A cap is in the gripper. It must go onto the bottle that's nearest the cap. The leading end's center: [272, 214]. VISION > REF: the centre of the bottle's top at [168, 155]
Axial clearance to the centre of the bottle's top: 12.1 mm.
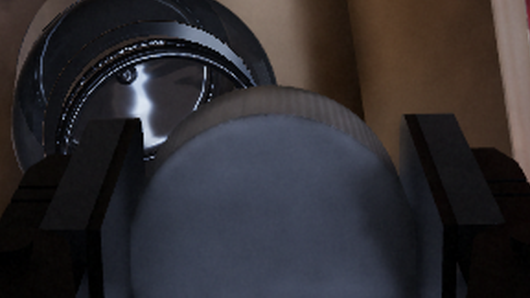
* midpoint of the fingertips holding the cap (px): [271, 200]
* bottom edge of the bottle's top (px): [169, 264]
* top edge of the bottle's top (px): [168, 44]
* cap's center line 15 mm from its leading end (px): [272, 249]
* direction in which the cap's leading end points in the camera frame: [0.02, -0.09, 1.00]
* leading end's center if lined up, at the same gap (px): [179, 175]
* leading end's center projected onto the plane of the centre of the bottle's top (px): [255, 191]
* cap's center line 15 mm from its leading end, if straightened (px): [296, 246]
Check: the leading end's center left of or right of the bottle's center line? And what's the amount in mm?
right, 13.1 mm
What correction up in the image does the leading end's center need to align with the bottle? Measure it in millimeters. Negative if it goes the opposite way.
6.1
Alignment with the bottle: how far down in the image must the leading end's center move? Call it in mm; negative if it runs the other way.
-6.1
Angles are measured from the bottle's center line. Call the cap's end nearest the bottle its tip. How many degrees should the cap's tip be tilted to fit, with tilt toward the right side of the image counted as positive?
-12°
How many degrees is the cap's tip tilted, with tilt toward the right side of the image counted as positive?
12°
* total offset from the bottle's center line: 14.4 mm
